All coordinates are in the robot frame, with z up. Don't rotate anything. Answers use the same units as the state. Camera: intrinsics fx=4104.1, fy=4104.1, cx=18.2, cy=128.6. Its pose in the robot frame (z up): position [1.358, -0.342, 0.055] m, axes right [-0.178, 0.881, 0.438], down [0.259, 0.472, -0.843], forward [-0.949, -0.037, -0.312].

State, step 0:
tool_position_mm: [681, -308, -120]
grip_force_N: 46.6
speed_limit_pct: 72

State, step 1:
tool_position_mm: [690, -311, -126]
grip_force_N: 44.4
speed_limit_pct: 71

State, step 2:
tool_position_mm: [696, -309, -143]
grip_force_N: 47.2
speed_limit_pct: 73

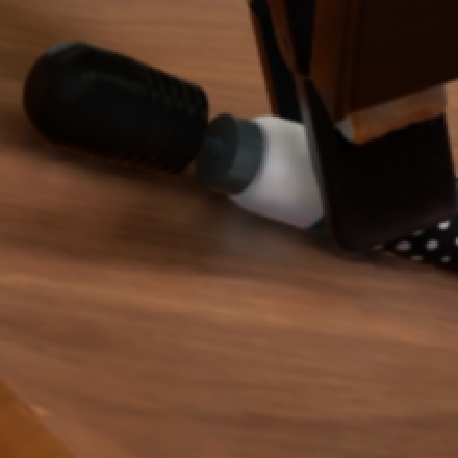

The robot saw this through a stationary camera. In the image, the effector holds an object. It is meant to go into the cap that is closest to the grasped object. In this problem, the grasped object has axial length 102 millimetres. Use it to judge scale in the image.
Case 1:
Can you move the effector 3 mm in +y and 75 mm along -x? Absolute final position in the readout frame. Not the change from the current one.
[621, -306, -143]

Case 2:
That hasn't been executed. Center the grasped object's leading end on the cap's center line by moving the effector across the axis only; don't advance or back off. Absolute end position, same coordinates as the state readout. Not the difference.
[696, -309, -141]
